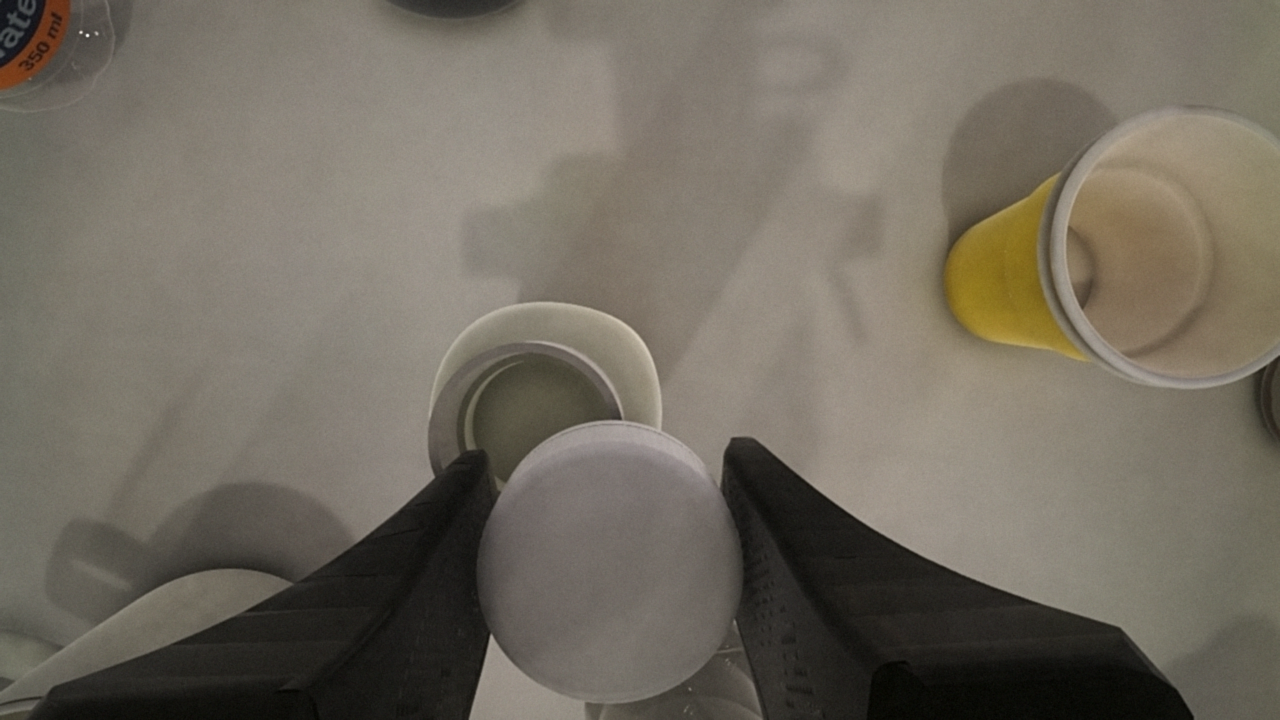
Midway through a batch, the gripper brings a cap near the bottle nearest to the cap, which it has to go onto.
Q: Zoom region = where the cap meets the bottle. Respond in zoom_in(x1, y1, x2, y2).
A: zoom_in(340, 180, 880, 720)
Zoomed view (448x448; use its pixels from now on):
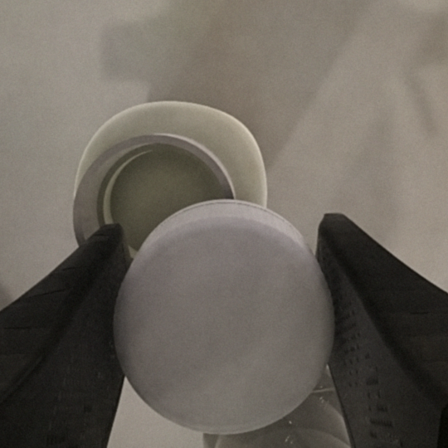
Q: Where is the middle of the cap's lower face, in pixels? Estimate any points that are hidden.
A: (225, 296)
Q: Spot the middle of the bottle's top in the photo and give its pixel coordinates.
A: (154, 215)
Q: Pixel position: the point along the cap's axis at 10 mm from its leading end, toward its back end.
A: (225, 313)
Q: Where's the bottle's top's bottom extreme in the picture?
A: (155, 297)
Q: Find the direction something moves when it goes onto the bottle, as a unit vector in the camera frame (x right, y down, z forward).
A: [-0.05, -0.01, 1.00]
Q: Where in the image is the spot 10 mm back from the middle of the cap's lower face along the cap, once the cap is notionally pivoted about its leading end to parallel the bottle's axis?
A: (225, 310)
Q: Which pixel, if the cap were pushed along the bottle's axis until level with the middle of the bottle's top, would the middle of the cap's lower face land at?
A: (225, 290)
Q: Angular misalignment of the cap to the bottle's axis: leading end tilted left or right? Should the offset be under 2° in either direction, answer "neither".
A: neither
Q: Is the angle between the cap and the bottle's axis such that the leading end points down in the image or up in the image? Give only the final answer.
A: up
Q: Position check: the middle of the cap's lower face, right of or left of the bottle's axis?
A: right
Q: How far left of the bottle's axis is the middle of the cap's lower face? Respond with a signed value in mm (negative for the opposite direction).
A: -14
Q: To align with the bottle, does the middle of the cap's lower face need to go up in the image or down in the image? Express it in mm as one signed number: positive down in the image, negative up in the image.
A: -16
